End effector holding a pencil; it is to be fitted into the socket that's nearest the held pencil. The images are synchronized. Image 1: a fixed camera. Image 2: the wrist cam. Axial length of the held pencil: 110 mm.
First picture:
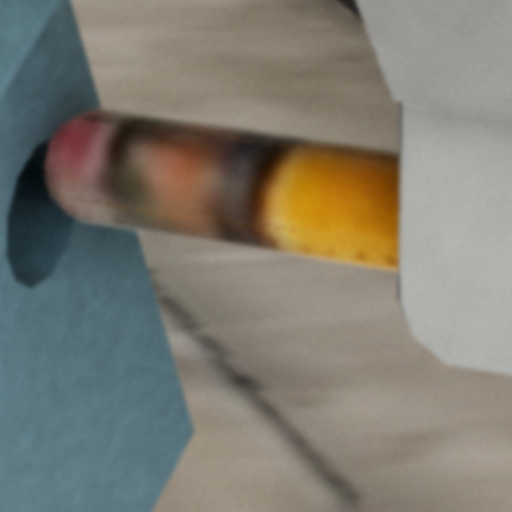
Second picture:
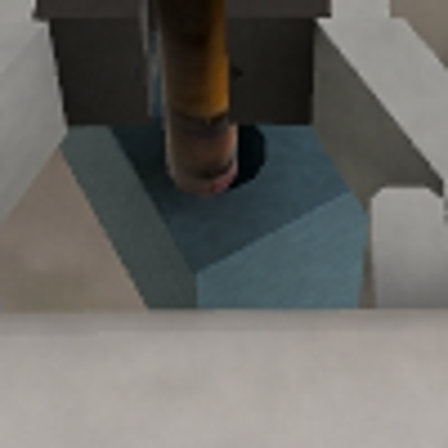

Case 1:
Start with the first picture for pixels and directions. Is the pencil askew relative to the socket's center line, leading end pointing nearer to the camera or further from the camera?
further
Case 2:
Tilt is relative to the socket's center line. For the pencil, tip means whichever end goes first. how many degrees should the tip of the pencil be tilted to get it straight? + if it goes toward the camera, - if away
+2°
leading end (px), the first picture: (64, 161)
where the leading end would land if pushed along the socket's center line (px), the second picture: (204, 175)
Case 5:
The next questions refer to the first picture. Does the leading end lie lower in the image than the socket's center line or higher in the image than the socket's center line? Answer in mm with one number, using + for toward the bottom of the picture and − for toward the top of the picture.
-3.9
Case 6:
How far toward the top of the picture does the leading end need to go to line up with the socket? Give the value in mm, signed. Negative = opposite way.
-3.9
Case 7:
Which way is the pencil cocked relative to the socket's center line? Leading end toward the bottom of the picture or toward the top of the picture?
down
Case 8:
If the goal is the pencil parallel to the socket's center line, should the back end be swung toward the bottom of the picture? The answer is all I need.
yes
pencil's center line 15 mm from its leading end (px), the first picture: (250, 189)
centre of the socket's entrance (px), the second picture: (221, 150)
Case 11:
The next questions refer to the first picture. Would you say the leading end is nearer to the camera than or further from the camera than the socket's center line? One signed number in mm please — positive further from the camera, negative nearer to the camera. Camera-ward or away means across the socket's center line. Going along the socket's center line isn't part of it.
0.6
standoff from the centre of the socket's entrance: 0.5 mm
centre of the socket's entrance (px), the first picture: (42, 212)
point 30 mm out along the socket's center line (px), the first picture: (424, 295)
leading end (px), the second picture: (203, 172)
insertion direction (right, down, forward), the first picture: [-0.89, -0.20, 0.42]
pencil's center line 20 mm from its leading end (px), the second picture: (198, 80)
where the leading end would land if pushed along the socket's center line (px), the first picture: (57, 160)
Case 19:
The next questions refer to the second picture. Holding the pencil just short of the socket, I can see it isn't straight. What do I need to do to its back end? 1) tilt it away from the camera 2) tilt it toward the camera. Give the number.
1
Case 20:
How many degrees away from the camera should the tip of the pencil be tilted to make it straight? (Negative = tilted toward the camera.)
-4°
